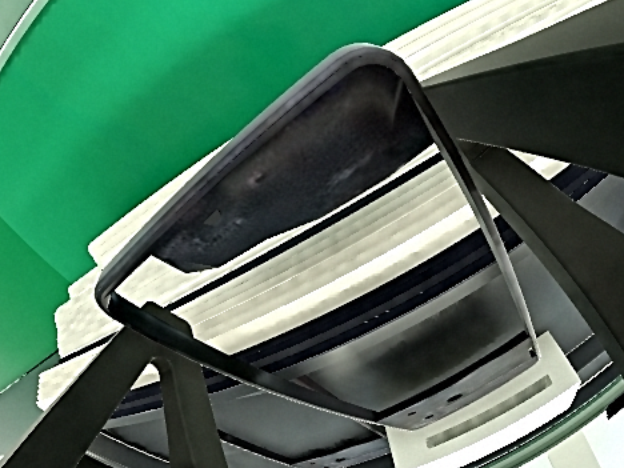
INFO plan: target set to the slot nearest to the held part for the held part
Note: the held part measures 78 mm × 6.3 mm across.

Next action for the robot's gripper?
Swing the held part's tail end 9° right and 5° to the far side, pivoting on its leading end. Move the held part 4 mm right and 8 mm to the near side. Then slide it straight in.
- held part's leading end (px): (475,396)
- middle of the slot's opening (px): (490,414)
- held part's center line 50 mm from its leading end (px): (446,378)
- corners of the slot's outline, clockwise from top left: (424,439), (547,374), (553,383), (427,449)
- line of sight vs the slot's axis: 15°
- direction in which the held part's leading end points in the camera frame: [0.65, 0.60, 0.46]
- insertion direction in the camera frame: [0.53, 0.72, 0.44]
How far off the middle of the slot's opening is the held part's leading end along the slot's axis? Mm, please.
Hard to tell from nearly end-on: about 11 to 33 mm. A look from the side would settle it.
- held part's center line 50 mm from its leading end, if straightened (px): (460,361)
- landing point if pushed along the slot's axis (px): (479,406)
